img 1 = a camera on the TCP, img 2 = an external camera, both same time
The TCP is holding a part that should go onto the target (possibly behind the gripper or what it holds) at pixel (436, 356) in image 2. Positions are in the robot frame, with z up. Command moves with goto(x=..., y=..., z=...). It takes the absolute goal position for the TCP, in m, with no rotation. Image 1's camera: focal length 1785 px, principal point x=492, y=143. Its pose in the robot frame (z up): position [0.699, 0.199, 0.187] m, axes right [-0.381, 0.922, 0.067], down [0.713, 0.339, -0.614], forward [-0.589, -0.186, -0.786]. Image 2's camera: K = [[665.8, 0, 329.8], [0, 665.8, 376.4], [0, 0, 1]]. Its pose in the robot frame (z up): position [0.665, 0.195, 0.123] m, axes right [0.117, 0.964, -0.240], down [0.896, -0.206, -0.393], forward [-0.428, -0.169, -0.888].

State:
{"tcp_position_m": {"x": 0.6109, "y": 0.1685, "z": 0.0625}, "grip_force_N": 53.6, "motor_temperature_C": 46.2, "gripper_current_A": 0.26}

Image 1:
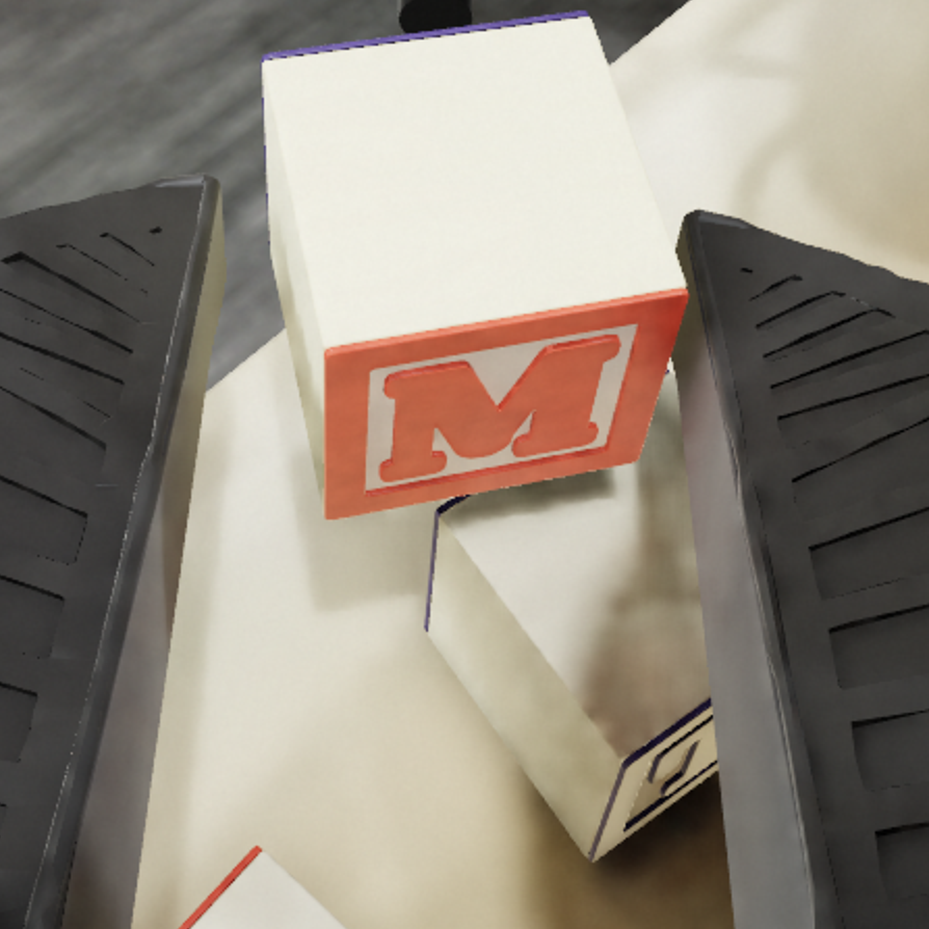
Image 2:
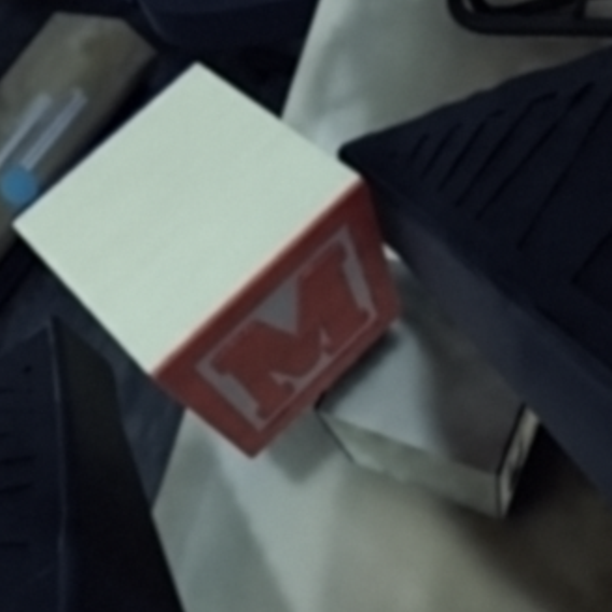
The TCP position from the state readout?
{"x": 0.6109, "y": 0.1685, "z": 0.0625}
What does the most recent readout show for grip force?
53.6 N
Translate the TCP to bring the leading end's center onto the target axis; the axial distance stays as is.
goto(x=0.6165, y=0.1924, z=0.0625)
